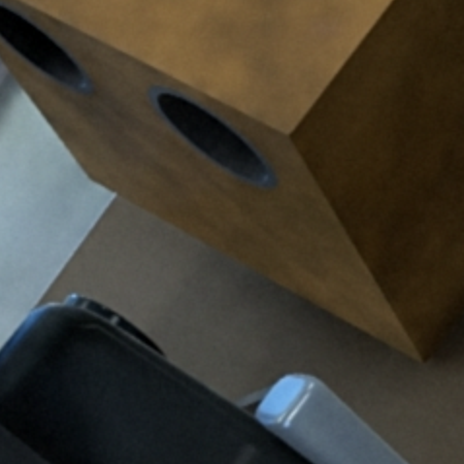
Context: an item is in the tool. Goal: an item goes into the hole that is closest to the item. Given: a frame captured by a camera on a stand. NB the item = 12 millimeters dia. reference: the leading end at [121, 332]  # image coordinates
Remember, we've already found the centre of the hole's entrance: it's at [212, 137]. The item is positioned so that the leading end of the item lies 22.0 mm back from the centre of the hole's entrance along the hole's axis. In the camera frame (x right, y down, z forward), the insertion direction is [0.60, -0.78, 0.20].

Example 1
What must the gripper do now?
Swing the item's back end 3.8° further from the camera, pivoting on its leading end. Shift the item 4.5 mm to the left and 6.2 mm further from the camera. Then push it straight in.
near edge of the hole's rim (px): [222, 122]
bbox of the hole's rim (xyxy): [157, 93, 267, 181]
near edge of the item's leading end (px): [130, 321]
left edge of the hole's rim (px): [157, 95]
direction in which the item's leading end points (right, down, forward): [0.57, -0.78, 0.27]
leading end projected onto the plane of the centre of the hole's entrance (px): [258, 152]
